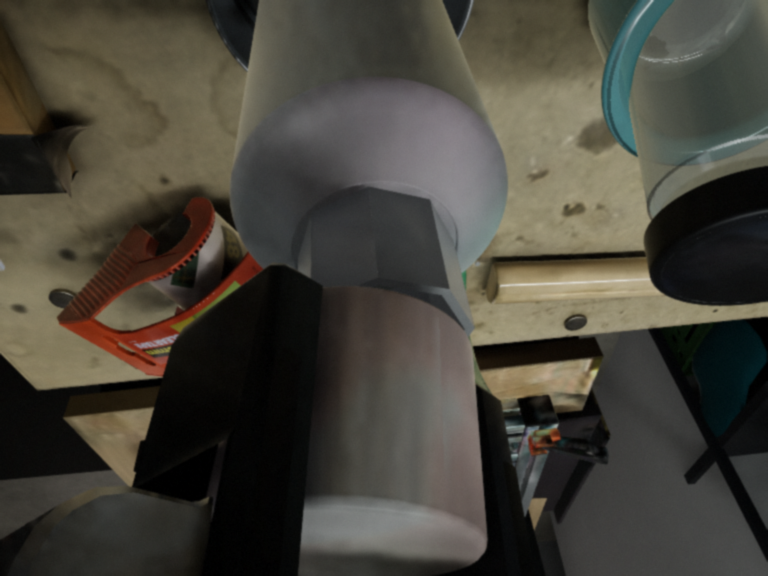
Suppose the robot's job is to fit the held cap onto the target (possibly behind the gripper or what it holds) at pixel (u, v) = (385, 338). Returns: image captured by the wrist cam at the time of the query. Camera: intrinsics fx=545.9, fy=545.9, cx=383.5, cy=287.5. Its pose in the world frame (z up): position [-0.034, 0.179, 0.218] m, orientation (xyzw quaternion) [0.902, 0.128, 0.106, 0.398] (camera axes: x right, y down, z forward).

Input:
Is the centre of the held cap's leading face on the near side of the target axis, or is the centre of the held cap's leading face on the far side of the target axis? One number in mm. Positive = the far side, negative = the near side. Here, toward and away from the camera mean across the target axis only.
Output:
-2
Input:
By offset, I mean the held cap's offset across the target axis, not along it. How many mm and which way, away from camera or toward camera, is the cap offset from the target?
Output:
2 mm toward the camera.
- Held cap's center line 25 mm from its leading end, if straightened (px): (369, 542)
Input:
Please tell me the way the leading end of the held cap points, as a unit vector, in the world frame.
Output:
[0.10, 0.08, -0.99]
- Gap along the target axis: 4 mm
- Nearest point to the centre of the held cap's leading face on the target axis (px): (388, 363)
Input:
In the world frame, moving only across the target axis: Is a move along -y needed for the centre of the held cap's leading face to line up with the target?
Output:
Yes
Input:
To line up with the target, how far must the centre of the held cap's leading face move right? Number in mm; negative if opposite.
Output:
4
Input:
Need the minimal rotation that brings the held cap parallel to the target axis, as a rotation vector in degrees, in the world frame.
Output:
[-5, 6, 0]
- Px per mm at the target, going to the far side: 3.9
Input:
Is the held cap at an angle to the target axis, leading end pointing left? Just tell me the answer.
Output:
No
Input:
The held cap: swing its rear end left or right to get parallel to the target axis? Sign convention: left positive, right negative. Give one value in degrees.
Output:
-7
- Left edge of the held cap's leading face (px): (244, 355)
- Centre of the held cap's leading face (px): (357, 356)
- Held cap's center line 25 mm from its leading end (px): (342, 546)
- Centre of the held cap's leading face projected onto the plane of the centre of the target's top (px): (355, 331)
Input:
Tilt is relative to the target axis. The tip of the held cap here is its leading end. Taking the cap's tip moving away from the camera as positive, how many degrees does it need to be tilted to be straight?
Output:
2°
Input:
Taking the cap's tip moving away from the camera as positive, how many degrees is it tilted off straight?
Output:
-2°
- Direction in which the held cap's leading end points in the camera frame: [0.04, -0.78, 0.63]
